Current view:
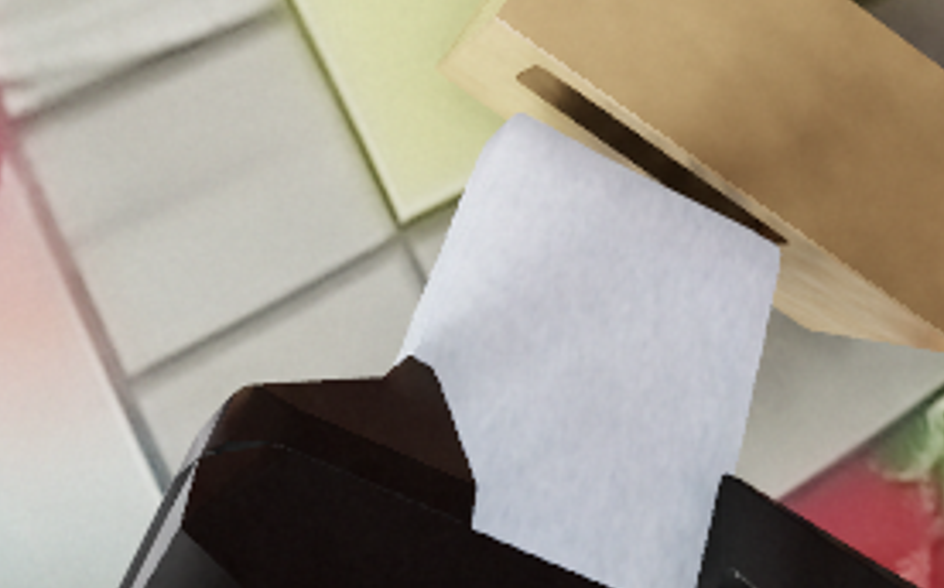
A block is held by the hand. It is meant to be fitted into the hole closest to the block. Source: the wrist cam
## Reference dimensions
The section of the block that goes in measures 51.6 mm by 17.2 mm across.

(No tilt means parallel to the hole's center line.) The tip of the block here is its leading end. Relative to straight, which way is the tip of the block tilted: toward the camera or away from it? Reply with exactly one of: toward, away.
away
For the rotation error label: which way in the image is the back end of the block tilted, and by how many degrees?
Right, 12°
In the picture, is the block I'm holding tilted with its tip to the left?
Yes
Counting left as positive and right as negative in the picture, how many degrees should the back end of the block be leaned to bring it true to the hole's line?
12°
